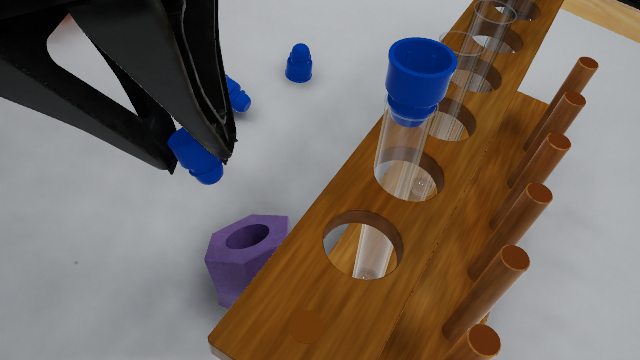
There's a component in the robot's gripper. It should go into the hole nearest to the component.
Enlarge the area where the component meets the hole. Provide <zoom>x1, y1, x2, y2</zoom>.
<zoom>70, 60, 300, 290</zoom>
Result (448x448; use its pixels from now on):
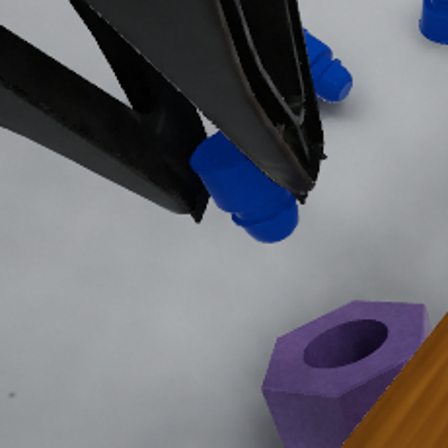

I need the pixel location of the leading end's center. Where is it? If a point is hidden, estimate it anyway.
(278, 232)

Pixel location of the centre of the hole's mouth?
(345, 343)

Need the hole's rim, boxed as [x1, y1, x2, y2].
[302, 319, 388, 368]

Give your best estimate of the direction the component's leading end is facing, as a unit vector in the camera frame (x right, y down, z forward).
[0.27, 0.77, 0.57]

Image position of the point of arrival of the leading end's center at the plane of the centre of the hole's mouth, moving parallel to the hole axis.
(323, 353)

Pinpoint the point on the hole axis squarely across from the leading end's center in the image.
(302, 222)

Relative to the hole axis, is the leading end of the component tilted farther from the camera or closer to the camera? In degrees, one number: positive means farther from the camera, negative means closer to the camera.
11

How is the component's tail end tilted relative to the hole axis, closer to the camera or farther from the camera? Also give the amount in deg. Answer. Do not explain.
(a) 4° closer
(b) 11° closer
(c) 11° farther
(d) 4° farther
b

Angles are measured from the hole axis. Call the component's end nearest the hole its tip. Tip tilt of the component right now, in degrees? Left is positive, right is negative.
-6°

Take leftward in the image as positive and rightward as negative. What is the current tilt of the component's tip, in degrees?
-6°
